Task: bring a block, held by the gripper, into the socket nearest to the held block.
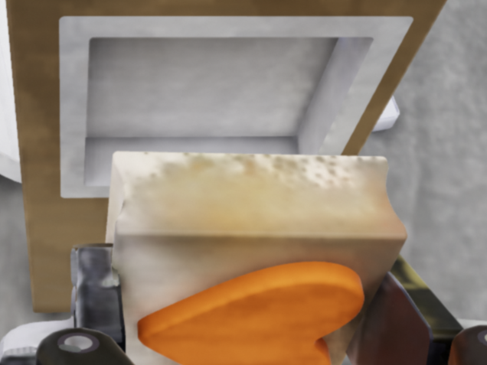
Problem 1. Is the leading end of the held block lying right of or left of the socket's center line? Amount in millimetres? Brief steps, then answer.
Leading end at [227, 241], socket at [210, 121]
Gap along the axis ≈ 28.5 mm
Pushed straight in, it lands at [216, 118]
Its miss has a component of 5.5 px right
Scale that way ≈ 4.85 px/mm
Offset = 5.5 / 4.85 = 1.1 mm
So: 1.1 mm right
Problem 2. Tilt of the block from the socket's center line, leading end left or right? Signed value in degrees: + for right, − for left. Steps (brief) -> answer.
Leading end at [227, 241]
20 mm back along its center line: [238, 327]
If it were straight, that would be at [236, 338]
The difference has a component of 2.9 px right
At about 5.46 px/mm, that's 2.9 / 5.46 = 0.5 mm
Its rear end leans asin(0.5 / 20) = 1° that way, so its leading end points left
So: -1
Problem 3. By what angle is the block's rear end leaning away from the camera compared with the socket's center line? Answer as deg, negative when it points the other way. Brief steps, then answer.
If it were straight, the block would be seen about 65° from end-on
It's seen about 52° from end-on
Its rear end leans 65 - 52 = 13° closer to the camera, so its leading end points farther from the camera
So: -13
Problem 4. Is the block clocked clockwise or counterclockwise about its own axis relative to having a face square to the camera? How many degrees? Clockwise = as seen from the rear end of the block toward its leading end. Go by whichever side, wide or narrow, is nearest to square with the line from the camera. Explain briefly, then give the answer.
Across its leading end, its midline runs from [105, 240] to [348, 243]
Square to the camera, that would run from [107, 258] to [352, 225]
So it's rolled about 14° clockwise
So: 14° clockwise
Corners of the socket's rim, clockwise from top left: [89, 37], [375, 37], [302, 184], [83, 186]
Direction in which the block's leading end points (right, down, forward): [-0.02, -0.82, 0.58]
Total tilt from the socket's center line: 13°
